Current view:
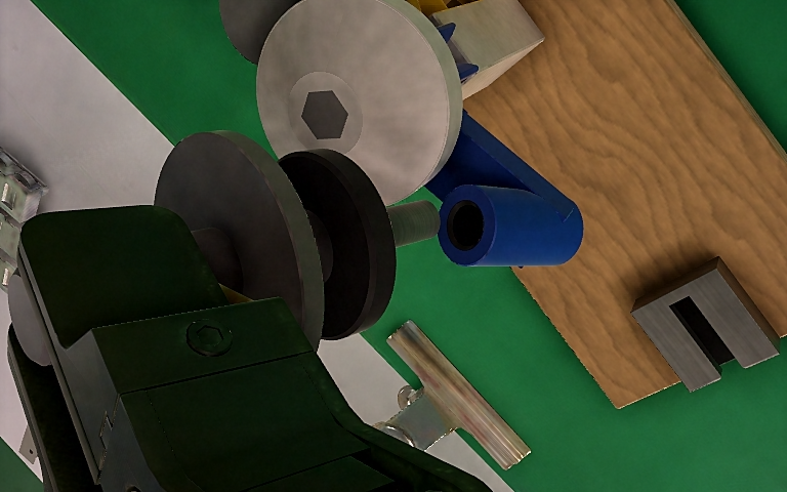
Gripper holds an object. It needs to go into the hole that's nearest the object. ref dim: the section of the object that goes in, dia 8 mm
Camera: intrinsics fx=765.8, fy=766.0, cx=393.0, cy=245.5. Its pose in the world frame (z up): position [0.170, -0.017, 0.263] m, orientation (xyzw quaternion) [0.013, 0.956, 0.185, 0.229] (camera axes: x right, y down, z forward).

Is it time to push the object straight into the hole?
No. Tilt the object's back end 10.7 degrees toward the top of the picture, pivoting on its leading end. Move the object 0.001 m toward the bottom of the picture and 0.003 m toward the viewer. Then guide it straight in.
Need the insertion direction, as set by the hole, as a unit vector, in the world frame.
[-0.36, 0.31, -0.88]
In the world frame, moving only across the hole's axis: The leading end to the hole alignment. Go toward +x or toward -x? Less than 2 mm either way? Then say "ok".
-x
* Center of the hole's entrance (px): x=465, y=225
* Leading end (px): x=428, y=218
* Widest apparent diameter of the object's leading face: 39 px
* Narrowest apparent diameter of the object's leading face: 28 px
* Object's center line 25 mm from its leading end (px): x=333, y=241
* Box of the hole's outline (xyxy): [449, 203, 481, 246]
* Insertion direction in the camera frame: [0.74, -0.01, 0.68]
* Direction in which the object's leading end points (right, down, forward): [0.72, -0.19, 0.67]
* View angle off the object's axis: 44.9 degrees
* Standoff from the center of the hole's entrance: 0.008 m
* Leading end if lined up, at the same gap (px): x=439, y=224
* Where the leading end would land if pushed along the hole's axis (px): x=454, y=219
